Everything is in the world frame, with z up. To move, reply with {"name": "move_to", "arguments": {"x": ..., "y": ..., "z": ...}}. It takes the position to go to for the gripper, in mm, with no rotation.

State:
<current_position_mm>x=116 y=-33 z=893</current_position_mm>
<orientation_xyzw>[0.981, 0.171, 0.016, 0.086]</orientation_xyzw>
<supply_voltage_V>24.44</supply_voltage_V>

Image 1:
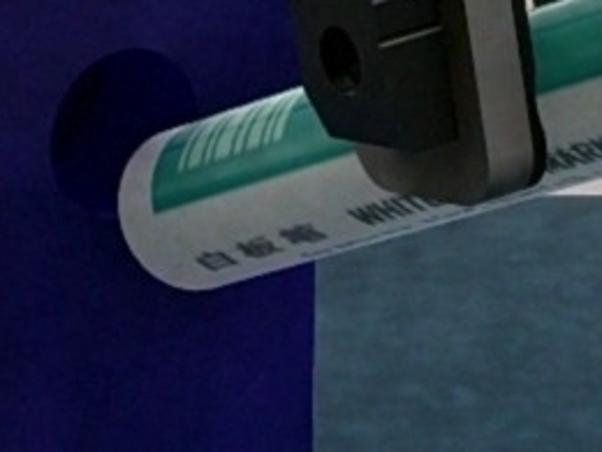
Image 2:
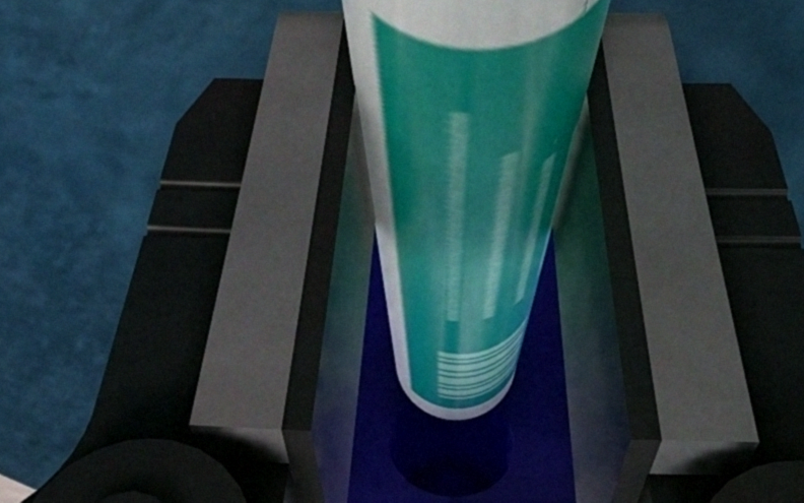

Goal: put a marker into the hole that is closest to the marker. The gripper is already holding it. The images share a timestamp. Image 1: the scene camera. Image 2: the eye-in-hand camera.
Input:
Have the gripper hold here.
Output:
{"name": "move_to", "arguments": {"x": 116, "y": -33, "z": 893}}
